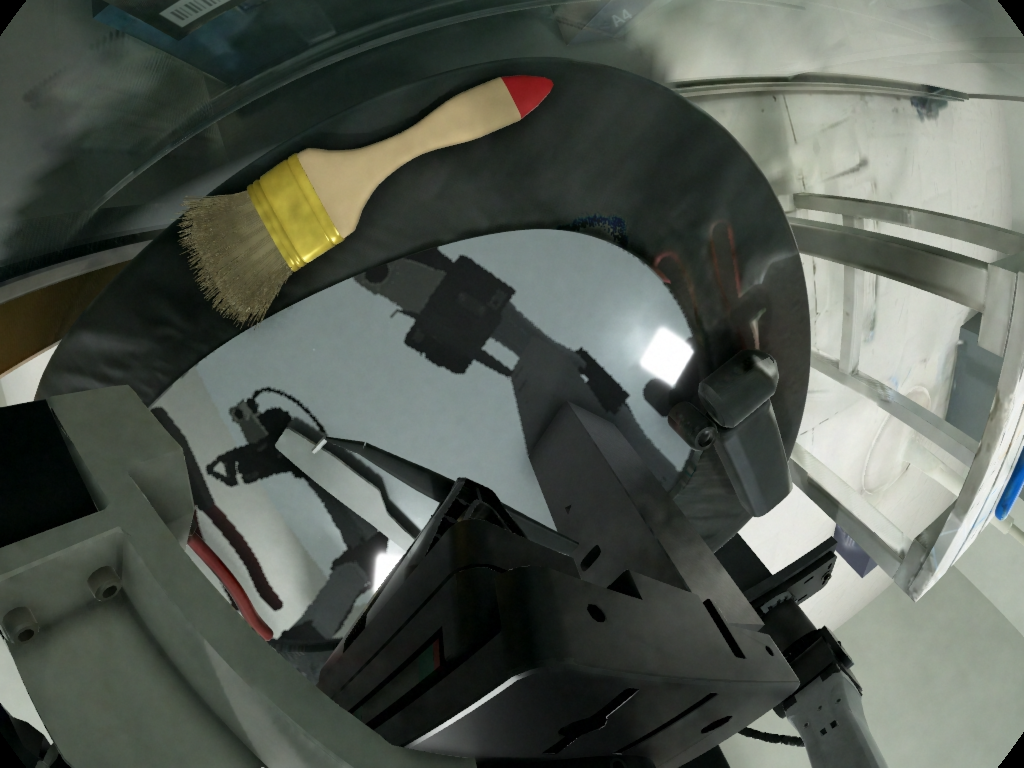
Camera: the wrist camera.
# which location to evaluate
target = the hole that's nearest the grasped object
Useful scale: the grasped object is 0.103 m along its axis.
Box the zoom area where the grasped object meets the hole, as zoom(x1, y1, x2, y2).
zoom(480, 500, 620, 640)
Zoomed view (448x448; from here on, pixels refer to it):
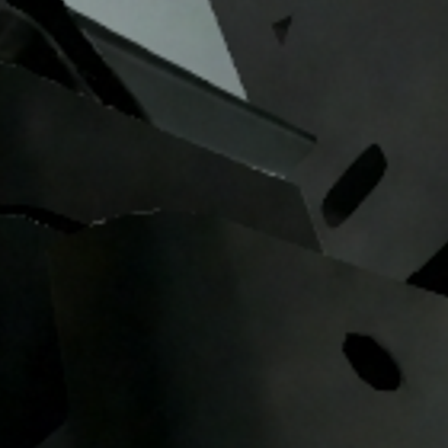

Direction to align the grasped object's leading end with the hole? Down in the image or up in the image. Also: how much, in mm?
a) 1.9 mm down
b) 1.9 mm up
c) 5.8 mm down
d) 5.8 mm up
a

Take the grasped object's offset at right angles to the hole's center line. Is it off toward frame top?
Yes

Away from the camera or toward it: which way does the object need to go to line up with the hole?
away

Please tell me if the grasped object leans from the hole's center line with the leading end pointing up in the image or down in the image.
Down
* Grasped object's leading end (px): (298, 156)
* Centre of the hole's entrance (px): (353, 186)
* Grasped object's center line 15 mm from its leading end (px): (204, 117)
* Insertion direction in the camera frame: [0.84, 0.41, 0.35]
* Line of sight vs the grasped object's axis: 53.0°
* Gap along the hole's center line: 12.6 mm
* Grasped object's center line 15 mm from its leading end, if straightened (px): (199, 128)
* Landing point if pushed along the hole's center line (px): (374, 177)
